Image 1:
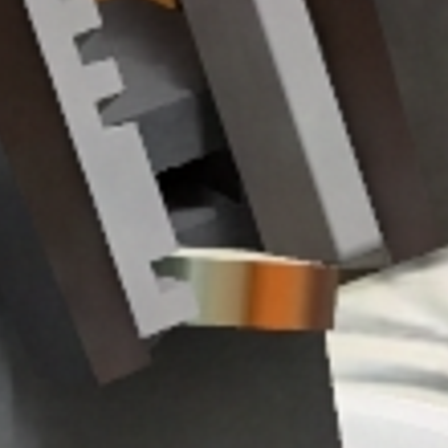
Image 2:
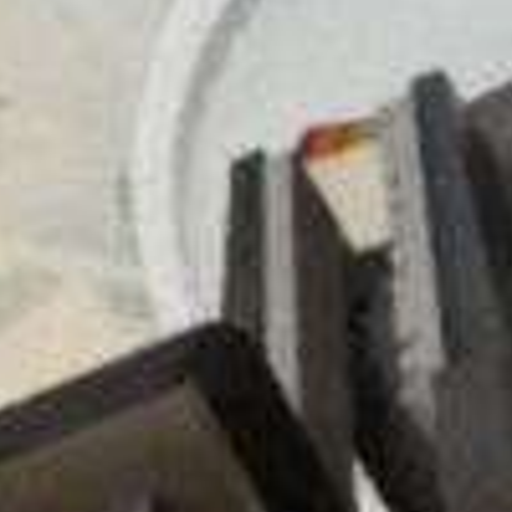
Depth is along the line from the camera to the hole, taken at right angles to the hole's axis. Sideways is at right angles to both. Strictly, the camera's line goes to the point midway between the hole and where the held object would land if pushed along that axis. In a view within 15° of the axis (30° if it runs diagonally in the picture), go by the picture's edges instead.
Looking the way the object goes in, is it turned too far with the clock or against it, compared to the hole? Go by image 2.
With it

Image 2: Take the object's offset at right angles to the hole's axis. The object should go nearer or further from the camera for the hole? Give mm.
Nearer, 2 mm.

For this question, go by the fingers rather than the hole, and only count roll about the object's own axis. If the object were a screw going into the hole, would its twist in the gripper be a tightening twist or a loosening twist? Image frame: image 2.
It would be a tightening twist of 23 degrees.

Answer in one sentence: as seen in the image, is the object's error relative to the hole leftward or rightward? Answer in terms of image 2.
Its error is rightward.

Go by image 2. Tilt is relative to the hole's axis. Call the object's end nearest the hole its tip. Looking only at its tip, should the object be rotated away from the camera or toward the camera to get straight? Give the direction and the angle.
Toward the camera, 17°

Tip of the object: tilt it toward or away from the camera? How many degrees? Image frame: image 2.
Toward, 17°
